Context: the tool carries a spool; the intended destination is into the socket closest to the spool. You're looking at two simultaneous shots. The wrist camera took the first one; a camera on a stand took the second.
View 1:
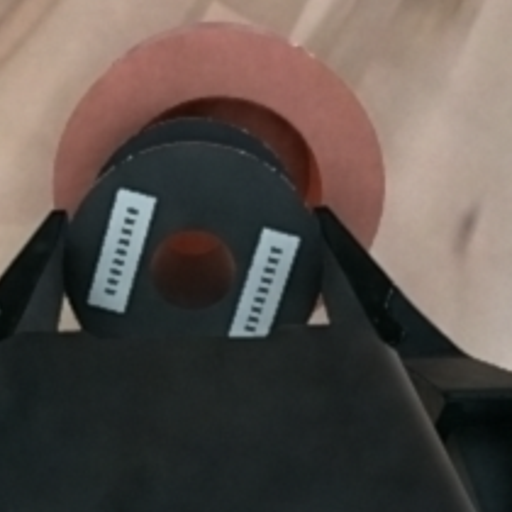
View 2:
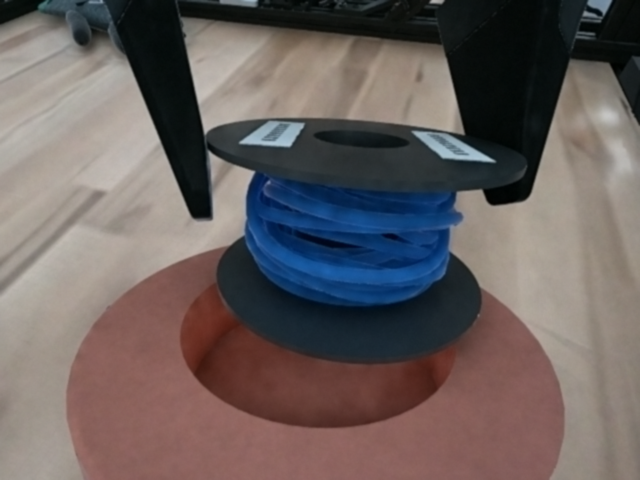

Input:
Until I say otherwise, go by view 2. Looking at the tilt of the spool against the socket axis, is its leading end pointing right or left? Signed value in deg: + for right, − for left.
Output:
-1
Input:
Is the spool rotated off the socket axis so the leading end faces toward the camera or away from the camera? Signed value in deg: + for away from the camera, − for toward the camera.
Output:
3
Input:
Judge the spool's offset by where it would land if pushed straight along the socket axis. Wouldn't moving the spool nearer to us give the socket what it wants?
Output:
Yes
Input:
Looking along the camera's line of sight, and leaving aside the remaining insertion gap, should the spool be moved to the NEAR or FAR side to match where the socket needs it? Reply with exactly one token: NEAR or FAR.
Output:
NEAR
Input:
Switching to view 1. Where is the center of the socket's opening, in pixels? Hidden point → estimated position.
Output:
(218, 197)
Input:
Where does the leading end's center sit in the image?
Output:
(193, 222)
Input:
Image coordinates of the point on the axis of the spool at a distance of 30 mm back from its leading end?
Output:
(192, 260)
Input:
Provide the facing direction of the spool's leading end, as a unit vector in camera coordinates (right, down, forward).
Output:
[0.01, -0.19, 0.98]
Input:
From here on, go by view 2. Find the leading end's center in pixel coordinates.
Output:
(346, 269)
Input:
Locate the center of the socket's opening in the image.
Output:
(319, 314)
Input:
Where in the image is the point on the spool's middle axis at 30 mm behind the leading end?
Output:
(358, 165)
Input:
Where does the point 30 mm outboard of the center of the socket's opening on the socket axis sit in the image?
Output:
(325, 211)
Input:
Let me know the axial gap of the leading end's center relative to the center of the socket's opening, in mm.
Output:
10.9 mm
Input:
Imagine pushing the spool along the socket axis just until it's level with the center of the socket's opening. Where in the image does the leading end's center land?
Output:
(343, 302)
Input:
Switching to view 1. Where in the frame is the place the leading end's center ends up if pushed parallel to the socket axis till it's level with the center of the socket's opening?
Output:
(193, 209)
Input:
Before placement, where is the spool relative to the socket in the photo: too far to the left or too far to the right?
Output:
It's too far to the left.
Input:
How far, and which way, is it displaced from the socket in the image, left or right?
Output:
8.7 mm left
